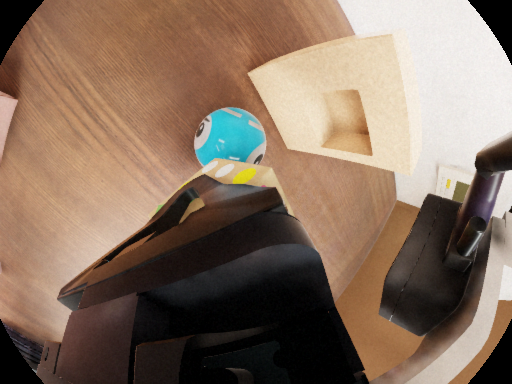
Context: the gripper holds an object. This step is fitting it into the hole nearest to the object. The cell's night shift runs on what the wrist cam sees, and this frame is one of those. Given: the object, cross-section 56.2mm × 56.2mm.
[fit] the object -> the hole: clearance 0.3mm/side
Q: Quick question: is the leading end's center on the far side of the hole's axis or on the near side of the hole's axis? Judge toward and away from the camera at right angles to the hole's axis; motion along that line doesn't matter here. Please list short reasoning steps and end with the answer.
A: Leading end at [260, 198], hole at [336, 123]
Gap along the axis ≈ 89.3 mm
Pushed straight in, it lands at [339, 119]
Its miss has a component of 4.6 px to the near side
Scale that way ≈ 0.86 px/mm
Offset = 4.6 / 0.86 = 5.3 mm
Answer: Near side

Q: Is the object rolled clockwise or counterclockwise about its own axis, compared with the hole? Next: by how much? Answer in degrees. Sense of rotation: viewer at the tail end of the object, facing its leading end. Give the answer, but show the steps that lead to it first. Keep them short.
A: Across its leading end, its midline runs from [238, 160] to [277, 228]
Matched to the hole, that would run from [238, 160] to [277, 227]
So it's rolled about 1° counterclockwise
Answer: Counterclockwise, 1 deg

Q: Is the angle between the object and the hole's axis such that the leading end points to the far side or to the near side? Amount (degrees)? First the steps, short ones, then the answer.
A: If it were straight, the object would be seen about 76° from end-on
It's seen about 70° from end-on
Its tail end leans 76 - 70 = 6° to the near side, so its leading end points to the far side
Answer: Far side, 6 deg
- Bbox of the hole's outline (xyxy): [298, 89, 373, 156]
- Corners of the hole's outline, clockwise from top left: [298, 94], [358, 89], [373, 156], [320, 147]
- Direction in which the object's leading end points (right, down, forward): [0.68, -0.64, 0.35]
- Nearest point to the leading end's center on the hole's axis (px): [259, 200]
